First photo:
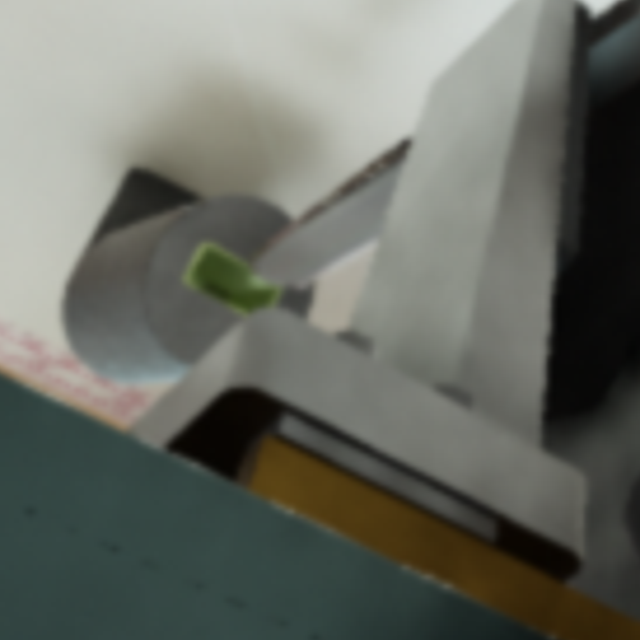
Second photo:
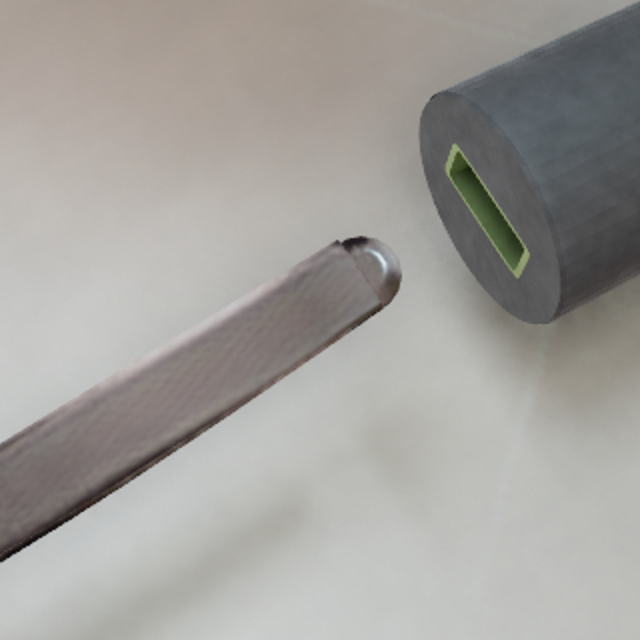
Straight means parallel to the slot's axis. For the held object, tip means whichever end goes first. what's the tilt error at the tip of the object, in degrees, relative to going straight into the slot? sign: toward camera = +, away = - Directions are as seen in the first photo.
+5°

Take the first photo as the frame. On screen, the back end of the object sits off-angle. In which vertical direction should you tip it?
Down

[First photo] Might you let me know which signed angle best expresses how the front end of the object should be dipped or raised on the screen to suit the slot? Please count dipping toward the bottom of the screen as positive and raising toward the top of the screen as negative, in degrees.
-12°
